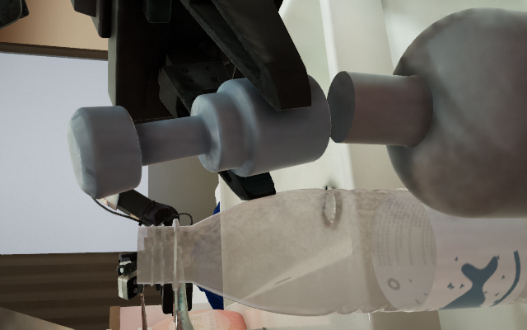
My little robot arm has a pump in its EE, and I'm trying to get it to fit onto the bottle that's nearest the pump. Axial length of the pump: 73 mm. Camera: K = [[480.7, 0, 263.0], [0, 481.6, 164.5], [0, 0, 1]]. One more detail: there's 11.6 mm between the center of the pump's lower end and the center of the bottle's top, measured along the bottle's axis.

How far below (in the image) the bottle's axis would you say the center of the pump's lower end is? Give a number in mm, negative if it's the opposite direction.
3.9

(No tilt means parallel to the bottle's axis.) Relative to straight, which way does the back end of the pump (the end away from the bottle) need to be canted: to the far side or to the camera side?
Far side

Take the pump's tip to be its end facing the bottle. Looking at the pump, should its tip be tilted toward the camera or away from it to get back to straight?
toward

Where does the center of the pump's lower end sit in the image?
[304, 117]

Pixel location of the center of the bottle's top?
[339, 107]

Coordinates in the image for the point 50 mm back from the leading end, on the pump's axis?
[156, 142]

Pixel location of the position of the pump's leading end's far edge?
[280, 117]

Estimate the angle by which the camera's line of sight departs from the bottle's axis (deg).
66 deg

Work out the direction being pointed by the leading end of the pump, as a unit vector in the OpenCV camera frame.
[0.86, -0.18, 0.47]

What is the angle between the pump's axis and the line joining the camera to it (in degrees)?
56 deg

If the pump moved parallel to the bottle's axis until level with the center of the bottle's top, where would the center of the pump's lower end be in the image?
[337, 119]
